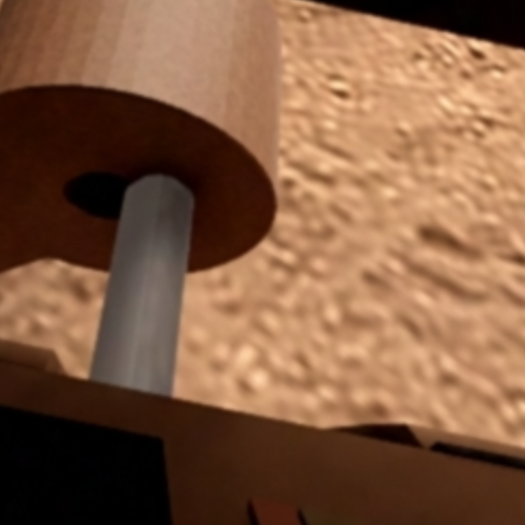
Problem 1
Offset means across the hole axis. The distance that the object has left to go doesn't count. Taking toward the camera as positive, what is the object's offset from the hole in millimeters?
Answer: 4.9 mm

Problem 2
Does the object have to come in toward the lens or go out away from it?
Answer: out

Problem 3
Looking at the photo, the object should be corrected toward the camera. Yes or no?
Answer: No

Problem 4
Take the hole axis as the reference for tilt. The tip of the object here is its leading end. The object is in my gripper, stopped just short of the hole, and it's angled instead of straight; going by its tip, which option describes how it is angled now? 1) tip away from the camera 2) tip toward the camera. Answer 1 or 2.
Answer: 1

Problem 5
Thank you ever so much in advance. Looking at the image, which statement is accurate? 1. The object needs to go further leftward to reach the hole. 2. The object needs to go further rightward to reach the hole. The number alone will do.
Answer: 1

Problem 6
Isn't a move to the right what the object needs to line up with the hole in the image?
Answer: No

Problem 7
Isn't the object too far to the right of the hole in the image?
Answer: Yes
